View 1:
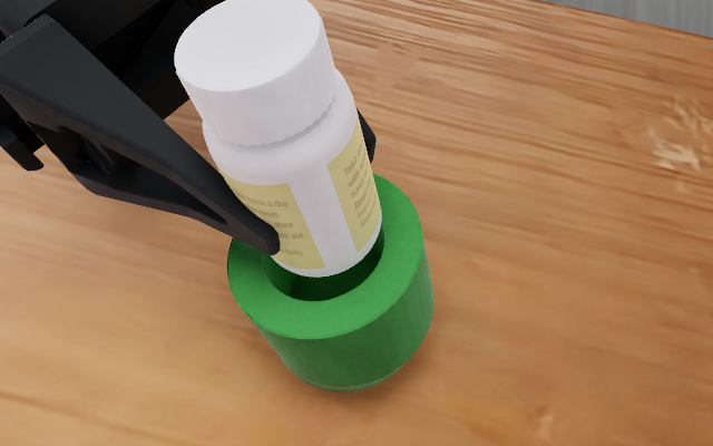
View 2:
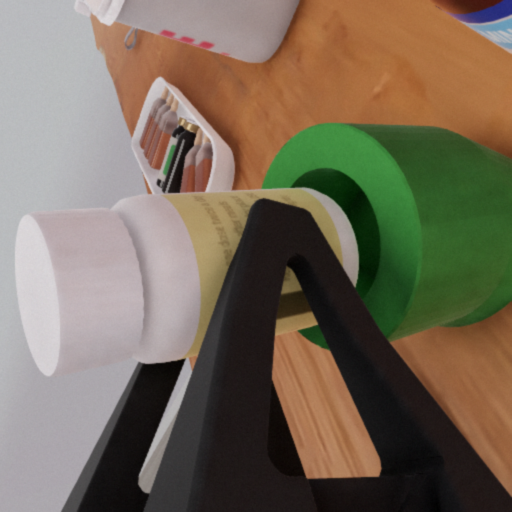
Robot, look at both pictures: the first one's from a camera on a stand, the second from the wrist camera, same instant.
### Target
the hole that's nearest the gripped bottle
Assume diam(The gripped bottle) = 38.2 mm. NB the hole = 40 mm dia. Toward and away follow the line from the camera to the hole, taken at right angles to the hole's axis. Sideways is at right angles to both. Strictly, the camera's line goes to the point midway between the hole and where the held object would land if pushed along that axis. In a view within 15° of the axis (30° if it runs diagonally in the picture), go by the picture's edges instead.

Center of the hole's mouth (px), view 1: (322, 244)
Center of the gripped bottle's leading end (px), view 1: (324, 229)
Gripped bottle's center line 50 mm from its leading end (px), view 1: (279, 119)
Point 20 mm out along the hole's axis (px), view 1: (305, 207)
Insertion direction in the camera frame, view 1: [0.19, 0.56, 0.80]
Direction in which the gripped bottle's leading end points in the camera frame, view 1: [0.18, 0.55, 0.81]
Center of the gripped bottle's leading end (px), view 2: (314, 255)
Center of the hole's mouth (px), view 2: (323, 240)
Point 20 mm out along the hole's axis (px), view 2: (267, 249)
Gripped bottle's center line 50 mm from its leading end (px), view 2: (149, 278)
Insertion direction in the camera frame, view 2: [0.80, -0.12, 0.59]
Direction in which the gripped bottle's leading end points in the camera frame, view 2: [0.81, -0.11, 0.58]
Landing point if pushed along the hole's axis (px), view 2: (317, 254)
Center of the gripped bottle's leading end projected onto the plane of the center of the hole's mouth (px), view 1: (325, 231)
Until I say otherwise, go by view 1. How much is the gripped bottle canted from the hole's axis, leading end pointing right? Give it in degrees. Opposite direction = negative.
-1
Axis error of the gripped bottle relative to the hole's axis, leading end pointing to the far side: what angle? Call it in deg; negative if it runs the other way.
1
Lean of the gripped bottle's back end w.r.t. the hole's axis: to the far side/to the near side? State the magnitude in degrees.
Near side, 1°
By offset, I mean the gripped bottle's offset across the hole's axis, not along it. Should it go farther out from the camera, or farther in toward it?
Farther in toward the camera, 4.0 mm.
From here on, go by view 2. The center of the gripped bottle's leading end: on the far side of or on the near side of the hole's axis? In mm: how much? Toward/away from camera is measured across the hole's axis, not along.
Far side, 3.2 mm
